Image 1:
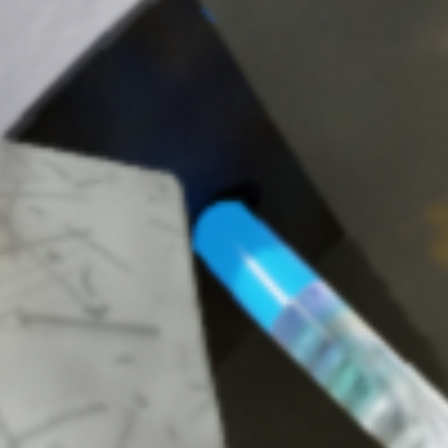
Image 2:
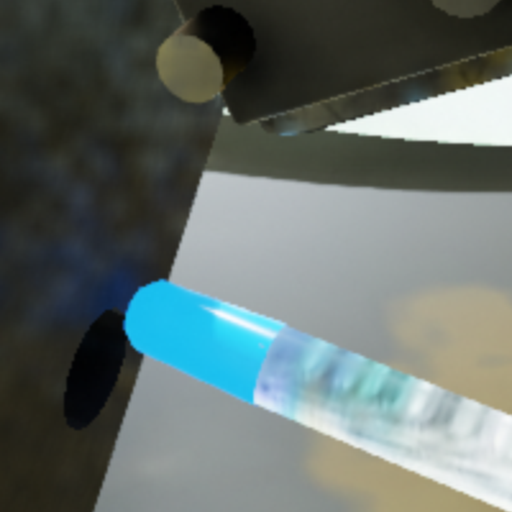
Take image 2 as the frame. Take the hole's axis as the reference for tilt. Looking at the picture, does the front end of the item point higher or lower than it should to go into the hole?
higher
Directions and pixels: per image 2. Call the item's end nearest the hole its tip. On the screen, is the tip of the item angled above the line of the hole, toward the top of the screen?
Yes
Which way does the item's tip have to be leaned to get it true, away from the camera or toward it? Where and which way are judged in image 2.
Away
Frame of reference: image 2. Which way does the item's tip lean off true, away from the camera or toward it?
Toward
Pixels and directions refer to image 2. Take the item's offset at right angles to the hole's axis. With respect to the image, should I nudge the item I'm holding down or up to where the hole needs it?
down
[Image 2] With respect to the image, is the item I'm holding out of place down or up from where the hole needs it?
up
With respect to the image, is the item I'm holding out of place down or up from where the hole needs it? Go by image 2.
up
